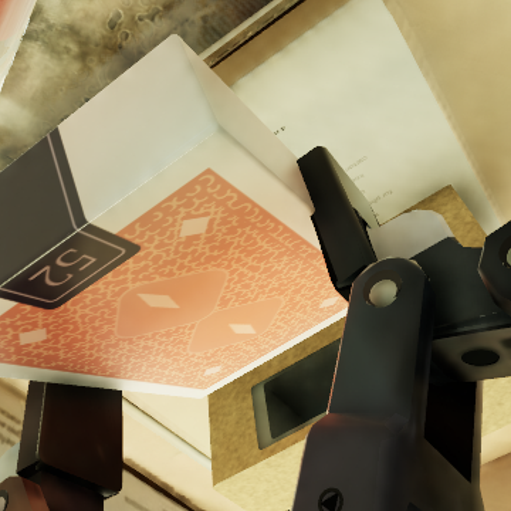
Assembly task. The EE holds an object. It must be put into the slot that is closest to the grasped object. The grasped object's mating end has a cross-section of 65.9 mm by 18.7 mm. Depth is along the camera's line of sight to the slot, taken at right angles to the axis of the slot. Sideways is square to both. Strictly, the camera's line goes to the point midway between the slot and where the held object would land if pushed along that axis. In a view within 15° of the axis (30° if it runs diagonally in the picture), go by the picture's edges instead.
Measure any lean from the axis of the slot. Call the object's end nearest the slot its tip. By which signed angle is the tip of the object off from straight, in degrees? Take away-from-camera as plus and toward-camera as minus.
+26°

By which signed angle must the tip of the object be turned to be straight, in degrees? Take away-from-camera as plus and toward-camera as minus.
-26°

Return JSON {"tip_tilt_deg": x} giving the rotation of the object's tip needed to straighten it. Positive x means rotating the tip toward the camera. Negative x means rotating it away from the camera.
{"tip_tilt_deg": 26}

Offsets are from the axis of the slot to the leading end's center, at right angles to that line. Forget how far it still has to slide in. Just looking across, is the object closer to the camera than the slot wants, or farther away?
closer

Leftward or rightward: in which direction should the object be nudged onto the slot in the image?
Rightward

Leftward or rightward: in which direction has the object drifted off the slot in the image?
Leftward

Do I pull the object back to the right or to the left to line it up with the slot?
right
